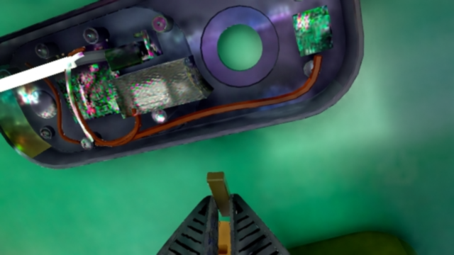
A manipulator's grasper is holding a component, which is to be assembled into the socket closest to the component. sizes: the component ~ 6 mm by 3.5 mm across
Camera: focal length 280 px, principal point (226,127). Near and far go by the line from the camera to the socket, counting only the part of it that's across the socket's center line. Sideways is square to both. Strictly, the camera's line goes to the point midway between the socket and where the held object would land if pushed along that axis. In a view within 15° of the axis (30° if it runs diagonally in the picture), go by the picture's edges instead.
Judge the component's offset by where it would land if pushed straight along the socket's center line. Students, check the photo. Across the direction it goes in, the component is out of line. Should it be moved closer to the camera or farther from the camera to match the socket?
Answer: Closer
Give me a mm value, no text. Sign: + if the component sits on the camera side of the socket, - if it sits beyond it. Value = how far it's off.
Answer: -3.2
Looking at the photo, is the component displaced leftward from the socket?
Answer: No
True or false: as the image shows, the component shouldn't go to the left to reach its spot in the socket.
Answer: False
